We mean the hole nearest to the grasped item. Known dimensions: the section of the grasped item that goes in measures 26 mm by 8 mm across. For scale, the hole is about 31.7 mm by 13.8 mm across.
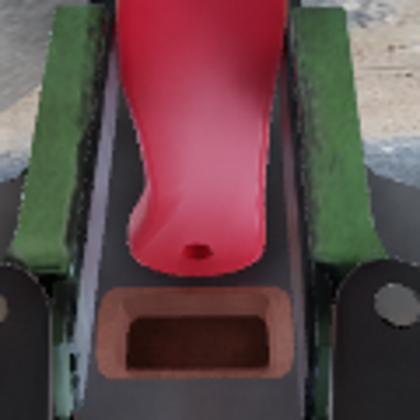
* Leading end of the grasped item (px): (196, 260)
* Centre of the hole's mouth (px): (195, 331)
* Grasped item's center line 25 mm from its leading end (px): (196, 206)
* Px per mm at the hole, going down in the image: 5.5
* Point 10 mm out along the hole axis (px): (193, 323)
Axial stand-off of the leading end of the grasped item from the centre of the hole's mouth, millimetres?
Hard to tell when looking along the axis: about 0 to 9 mm. A look from the side would help.
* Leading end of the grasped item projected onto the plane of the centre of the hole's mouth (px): (196, 263)
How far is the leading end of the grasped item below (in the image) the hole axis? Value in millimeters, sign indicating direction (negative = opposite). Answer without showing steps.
-13.0
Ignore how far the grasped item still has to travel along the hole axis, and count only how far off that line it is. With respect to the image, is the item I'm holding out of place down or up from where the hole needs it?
up
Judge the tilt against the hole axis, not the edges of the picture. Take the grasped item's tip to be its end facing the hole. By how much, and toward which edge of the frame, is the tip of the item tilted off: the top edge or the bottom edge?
9.3° toward the bottom edge
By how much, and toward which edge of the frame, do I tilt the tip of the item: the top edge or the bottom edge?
9.3° toward the top edge
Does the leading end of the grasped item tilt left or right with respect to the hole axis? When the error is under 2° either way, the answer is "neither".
neither
